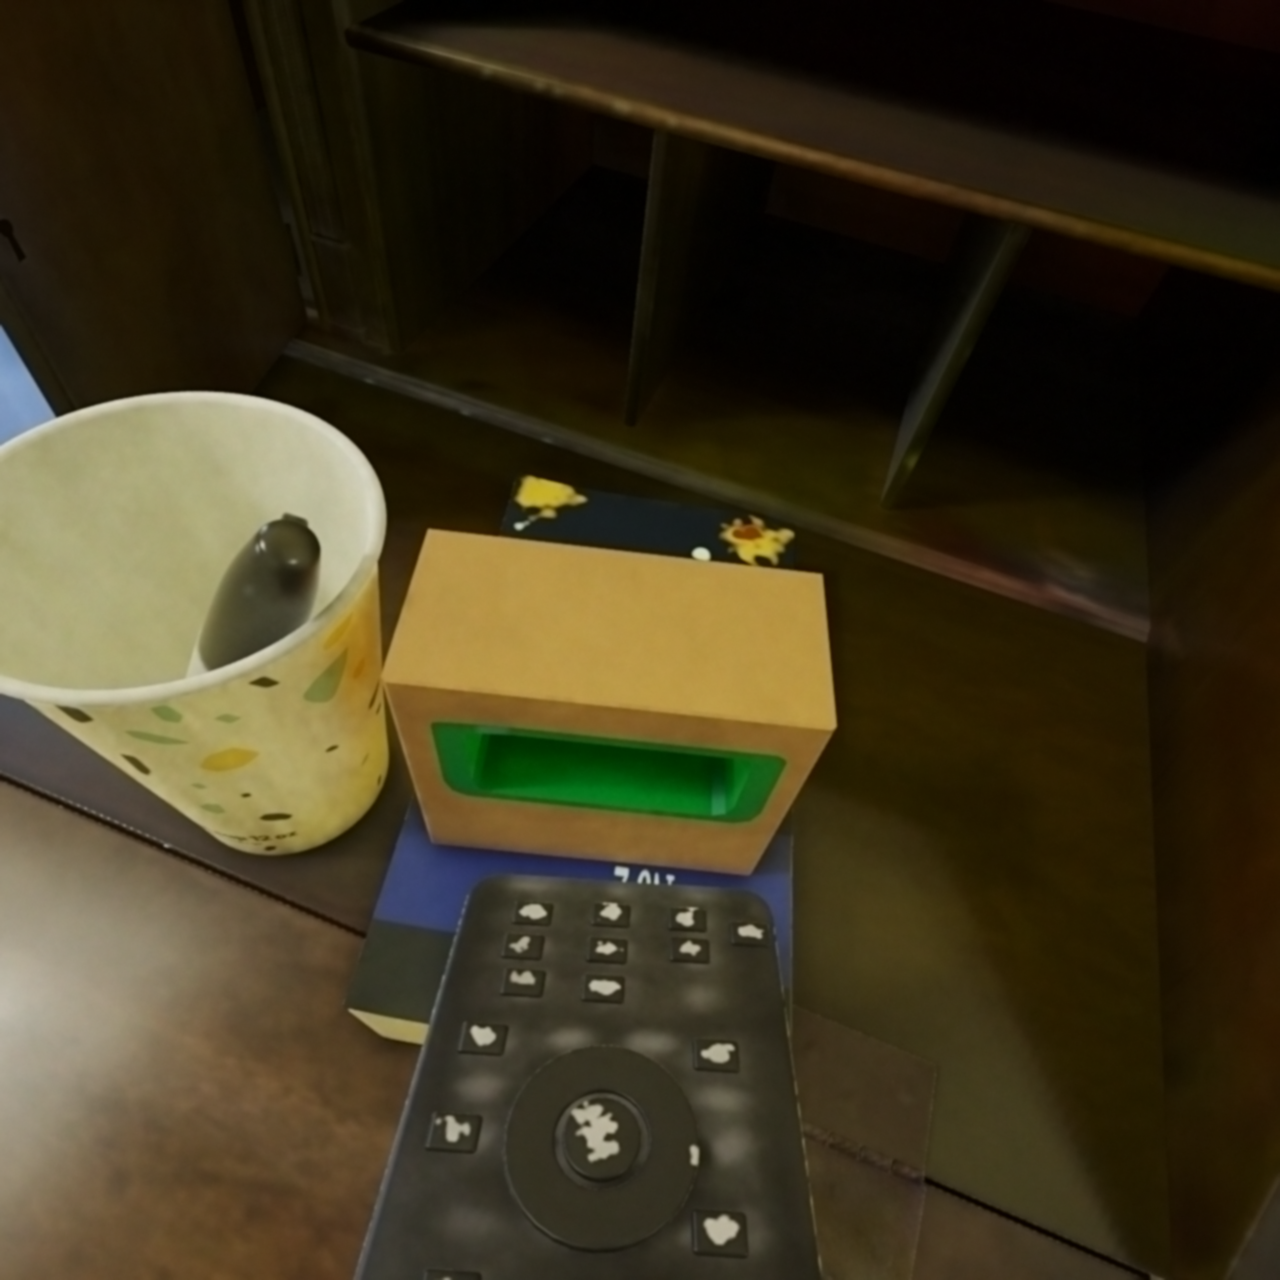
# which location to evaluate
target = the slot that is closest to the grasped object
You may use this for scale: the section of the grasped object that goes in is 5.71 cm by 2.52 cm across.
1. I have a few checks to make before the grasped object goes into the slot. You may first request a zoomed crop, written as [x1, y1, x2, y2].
[300, 590, 990, 1280]
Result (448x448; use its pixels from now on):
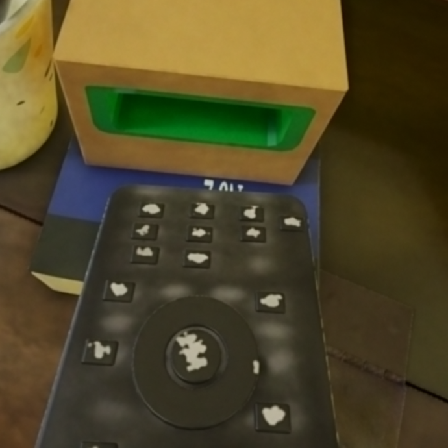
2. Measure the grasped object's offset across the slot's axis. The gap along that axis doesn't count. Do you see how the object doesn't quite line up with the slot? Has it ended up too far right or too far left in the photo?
It's ended up too far right.
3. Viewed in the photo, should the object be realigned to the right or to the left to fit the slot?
Left
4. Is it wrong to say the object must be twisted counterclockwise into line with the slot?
Yes
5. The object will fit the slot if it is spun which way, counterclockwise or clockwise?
clockwise
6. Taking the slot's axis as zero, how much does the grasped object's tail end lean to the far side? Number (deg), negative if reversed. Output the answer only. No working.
-24
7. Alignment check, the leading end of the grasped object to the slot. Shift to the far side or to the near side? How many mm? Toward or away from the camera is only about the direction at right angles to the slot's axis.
0 mm
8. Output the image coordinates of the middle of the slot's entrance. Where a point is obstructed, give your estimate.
[198, 121]
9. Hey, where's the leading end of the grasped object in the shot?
[207, 214]
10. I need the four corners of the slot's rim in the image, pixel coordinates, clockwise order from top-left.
[106, 90], [295, 110], [278, 147], [112, 130]
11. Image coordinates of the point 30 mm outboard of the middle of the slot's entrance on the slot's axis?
[189, 209]
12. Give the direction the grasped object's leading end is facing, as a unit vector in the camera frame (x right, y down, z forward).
[0.04, -0.49, 0.87]
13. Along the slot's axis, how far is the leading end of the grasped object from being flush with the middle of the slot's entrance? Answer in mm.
31 mm
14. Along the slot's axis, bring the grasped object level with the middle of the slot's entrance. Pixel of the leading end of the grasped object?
[215, 123]
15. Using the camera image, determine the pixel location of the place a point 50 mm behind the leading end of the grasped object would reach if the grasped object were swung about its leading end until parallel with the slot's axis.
[190, 418]
